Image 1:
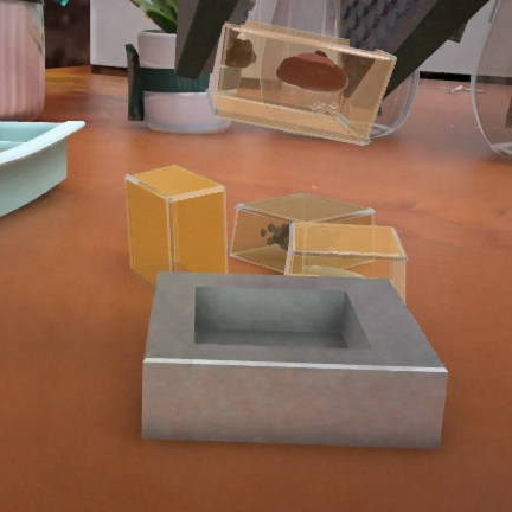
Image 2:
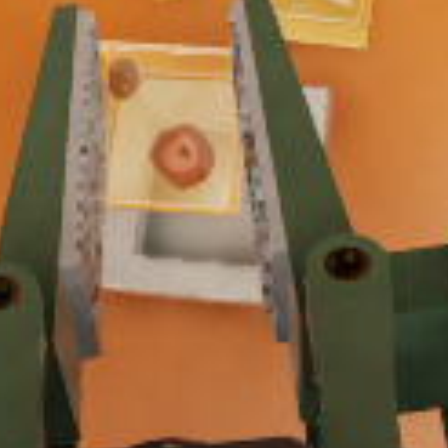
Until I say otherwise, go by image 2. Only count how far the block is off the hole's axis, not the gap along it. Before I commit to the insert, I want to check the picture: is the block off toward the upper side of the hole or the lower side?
It's off toward the upper side in the picture.
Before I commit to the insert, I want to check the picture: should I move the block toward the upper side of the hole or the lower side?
Move it toward the lower side in the picture.
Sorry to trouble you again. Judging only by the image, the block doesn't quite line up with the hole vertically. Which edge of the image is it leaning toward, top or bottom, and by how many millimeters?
Top, 3.7 mm
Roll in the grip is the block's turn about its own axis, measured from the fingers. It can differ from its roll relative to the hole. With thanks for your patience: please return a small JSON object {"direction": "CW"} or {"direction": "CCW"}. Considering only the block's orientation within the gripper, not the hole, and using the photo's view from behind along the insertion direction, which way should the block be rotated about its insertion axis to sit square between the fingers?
{"direction": "CCW"}
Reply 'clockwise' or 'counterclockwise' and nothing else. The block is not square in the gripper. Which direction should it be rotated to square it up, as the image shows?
counterclockwise
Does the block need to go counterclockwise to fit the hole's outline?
No
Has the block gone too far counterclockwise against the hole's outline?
Yes
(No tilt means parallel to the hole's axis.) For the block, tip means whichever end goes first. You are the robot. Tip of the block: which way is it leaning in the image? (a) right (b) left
b
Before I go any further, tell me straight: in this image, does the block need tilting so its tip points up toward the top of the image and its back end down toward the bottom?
No
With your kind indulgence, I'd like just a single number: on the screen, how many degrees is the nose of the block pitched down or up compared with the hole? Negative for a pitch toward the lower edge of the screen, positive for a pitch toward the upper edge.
+2°
